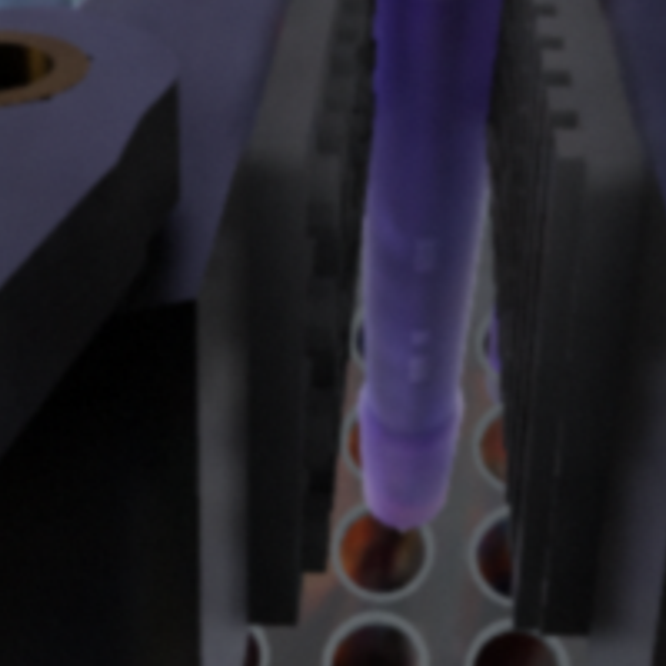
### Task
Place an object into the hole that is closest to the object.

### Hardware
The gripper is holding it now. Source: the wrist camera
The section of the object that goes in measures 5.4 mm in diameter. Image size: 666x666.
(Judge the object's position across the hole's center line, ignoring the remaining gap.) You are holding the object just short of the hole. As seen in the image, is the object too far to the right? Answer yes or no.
Yes

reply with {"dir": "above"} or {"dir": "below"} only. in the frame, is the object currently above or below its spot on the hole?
{"dir": "above"}

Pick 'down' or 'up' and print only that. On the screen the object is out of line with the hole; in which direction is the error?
up

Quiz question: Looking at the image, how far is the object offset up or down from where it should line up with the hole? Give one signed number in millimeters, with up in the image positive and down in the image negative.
+2.3 mm

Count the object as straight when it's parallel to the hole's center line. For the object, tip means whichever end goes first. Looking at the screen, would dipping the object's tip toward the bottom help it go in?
No
